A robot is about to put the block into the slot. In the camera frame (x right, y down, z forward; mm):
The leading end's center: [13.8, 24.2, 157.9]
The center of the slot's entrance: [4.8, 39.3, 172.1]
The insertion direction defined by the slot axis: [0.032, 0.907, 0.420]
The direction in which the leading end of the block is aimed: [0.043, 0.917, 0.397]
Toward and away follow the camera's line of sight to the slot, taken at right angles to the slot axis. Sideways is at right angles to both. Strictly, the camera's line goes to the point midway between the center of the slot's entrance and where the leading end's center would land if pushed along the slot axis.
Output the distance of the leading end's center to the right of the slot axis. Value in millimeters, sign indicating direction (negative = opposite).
9.9
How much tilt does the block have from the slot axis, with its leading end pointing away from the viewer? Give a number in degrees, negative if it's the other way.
-1
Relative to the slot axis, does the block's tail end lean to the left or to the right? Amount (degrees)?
1 degree left
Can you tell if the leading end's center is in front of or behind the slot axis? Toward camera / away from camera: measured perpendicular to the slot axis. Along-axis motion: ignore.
in front
